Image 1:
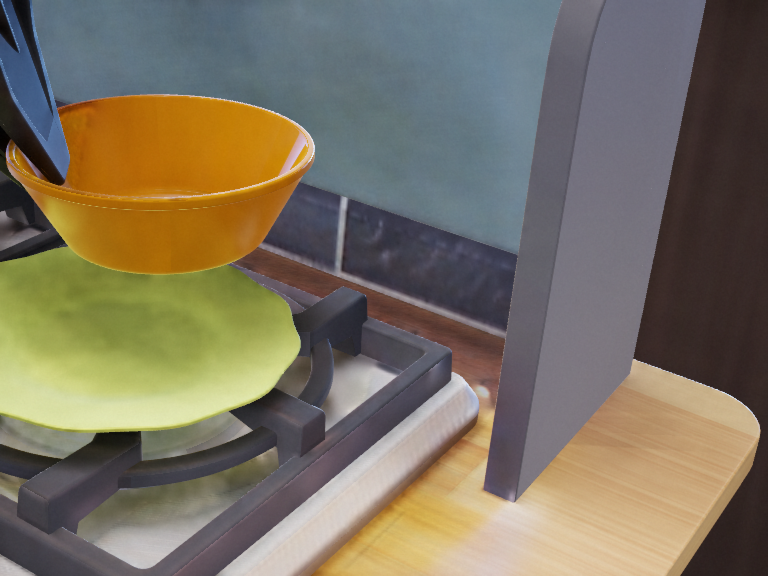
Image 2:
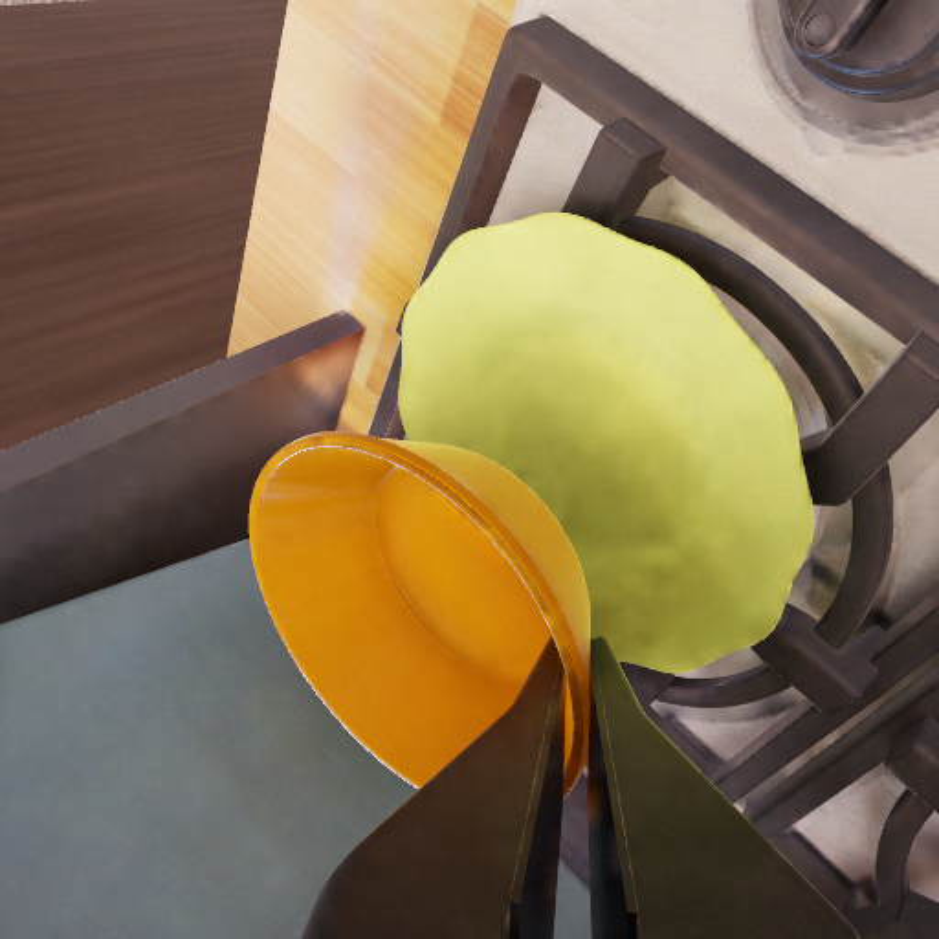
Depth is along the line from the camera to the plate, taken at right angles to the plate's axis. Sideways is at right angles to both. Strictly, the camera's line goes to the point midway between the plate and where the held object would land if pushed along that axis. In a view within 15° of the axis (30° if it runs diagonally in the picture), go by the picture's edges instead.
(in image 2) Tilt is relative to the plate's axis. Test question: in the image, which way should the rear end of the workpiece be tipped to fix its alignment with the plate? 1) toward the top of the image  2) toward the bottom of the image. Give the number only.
1
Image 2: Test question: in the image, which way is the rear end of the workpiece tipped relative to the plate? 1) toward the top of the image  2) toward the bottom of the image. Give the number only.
2
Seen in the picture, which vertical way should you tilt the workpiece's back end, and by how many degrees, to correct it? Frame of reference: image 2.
Up, 3°
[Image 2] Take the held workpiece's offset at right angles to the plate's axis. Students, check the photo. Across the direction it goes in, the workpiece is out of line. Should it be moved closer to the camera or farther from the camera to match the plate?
Closer
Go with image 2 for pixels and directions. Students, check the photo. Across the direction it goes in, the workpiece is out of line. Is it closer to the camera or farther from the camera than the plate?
Farther
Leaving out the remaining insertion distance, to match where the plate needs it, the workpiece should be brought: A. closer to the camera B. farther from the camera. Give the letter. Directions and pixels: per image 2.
A
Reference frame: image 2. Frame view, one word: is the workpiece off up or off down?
down
